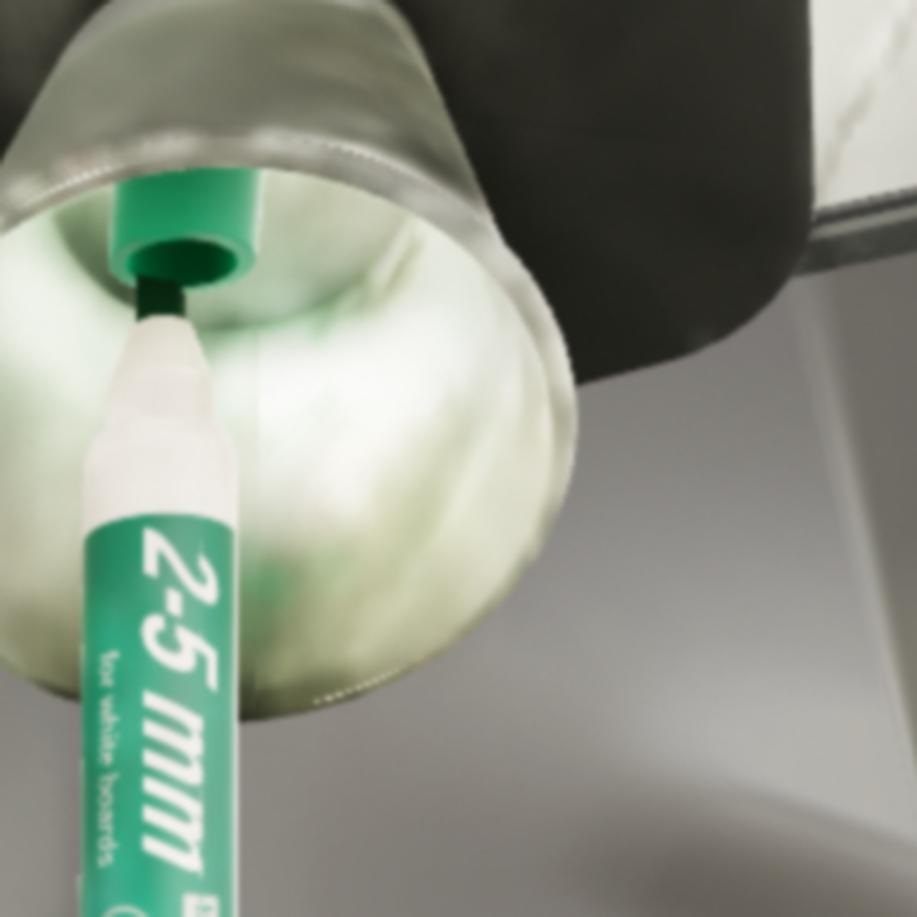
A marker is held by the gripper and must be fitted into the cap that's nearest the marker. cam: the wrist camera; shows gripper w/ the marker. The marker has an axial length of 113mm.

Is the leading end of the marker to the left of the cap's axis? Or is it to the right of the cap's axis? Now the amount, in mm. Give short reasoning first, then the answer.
Leading end at (155, 276), cap at (181, 263)
Gap along the axis ≈ 1.5 mm
Pushed straight in, it lands at (156, 263)
Its miss has a component of 25.8 px left
Scale that way ≈ 9.04 px/mm
Offset = 25.8 / 9.04 = 2.9 mm
Answer: 2.9 mm left
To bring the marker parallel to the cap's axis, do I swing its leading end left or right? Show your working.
Leading end at (155, 276)
50 mm back along its center line: (153, 714)
If it were straight, that would be at (134, 724)
The difference has a component of 18.4 px right
At about 9.12 px/mm, that's 18.4 / 9.12 = 2.0 mm
Its back end leans asin(2.0 / 50) = 2° that way, so its leading end points left
Answer: right
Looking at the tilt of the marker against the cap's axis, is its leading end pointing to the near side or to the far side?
far side
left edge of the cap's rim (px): (125, 264)
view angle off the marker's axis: 61°
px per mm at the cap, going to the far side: 3.9
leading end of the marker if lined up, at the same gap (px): (181, 277)
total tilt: 7°
